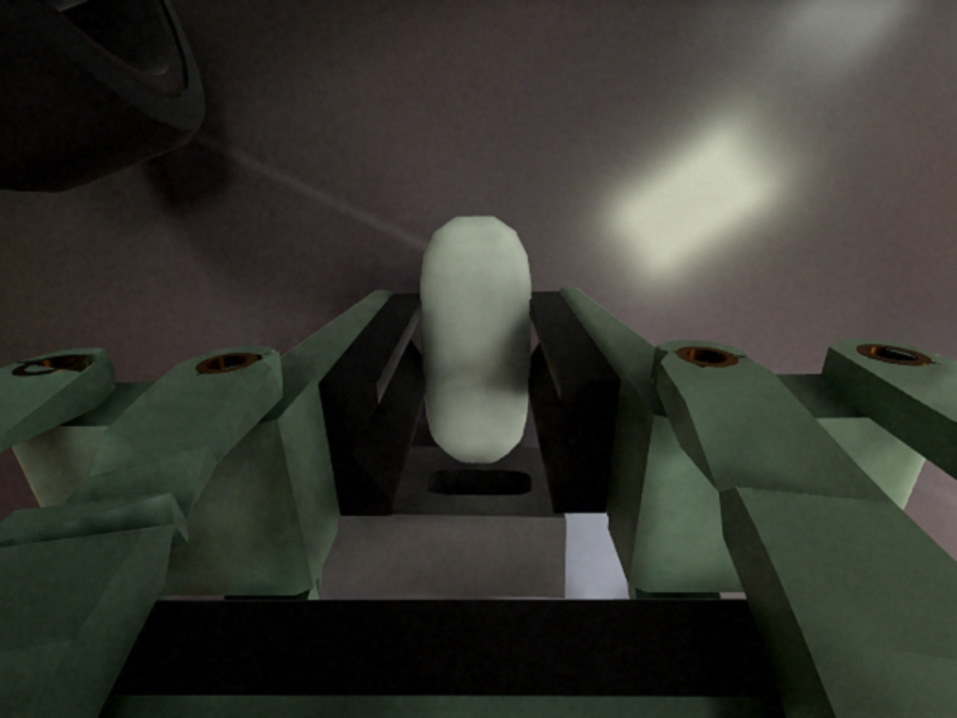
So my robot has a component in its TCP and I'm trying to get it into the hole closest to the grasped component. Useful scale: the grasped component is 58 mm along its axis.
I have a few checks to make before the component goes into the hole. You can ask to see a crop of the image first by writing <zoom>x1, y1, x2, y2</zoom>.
<zoom>270, 150, 740, 620</zoom>
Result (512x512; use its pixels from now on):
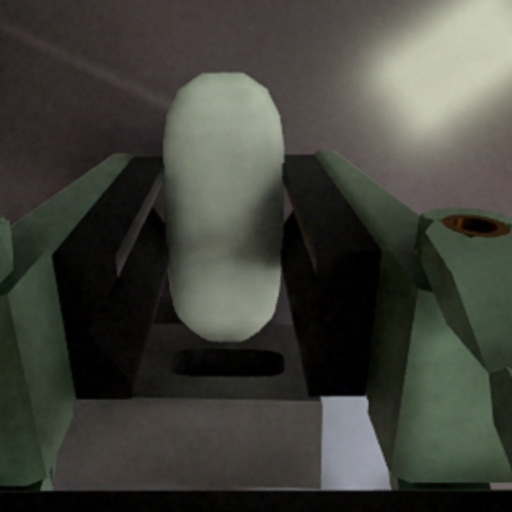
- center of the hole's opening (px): (226, 362)
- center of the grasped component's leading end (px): (225, 338)
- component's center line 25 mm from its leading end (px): (224, 234)
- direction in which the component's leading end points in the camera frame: [0.01, 0.96, 0.28]
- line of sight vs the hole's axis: 63.8°
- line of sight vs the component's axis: 60.6°
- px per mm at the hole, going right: 4.5
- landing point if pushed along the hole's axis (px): (225, 351)
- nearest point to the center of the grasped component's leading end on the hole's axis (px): (226, 347)

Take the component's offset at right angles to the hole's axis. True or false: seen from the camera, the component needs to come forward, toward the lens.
True

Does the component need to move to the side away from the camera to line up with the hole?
No

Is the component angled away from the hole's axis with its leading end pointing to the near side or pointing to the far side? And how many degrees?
5.9° to the far side

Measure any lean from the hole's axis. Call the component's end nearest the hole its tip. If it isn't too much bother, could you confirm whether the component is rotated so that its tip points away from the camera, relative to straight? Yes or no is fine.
Yes
